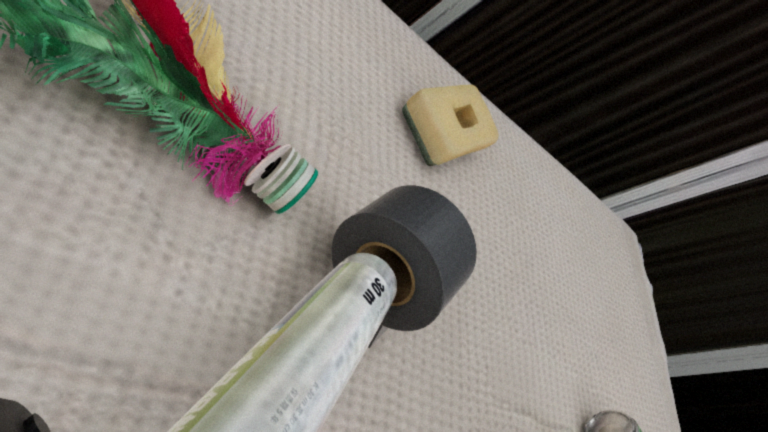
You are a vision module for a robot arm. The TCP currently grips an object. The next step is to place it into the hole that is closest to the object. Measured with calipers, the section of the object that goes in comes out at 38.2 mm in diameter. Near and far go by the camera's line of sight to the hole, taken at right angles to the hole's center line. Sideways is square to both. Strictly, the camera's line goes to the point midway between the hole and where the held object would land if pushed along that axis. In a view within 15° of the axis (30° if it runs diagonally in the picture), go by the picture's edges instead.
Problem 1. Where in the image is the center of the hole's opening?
(383, 274)
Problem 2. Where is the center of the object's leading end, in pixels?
(366, 282)
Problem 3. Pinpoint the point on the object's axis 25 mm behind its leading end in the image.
(352, 300)
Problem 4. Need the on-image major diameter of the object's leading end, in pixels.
64 px
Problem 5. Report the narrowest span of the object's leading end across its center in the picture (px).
56 px
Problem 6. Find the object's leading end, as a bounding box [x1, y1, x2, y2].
[336, 252, 397, 311]
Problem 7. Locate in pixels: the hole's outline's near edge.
(401, 259)
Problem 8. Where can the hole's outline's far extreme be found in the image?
(367, 289)
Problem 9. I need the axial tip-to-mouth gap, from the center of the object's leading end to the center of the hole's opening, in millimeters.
15 mm
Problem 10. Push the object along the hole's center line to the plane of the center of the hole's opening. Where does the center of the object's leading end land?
(380, 269)
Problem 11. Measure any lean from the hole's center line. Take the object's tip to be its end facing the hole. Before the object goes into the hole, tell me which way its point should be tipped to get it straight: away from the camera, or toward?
Toward
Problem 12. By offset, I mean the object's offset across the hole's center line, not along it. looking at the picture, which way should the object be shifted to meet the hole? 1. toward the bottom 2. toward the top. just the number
1
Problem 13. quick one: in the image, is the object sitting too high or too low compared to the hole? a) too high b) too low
a
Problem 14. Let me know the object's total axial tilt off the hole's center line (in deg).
20.2 degrees
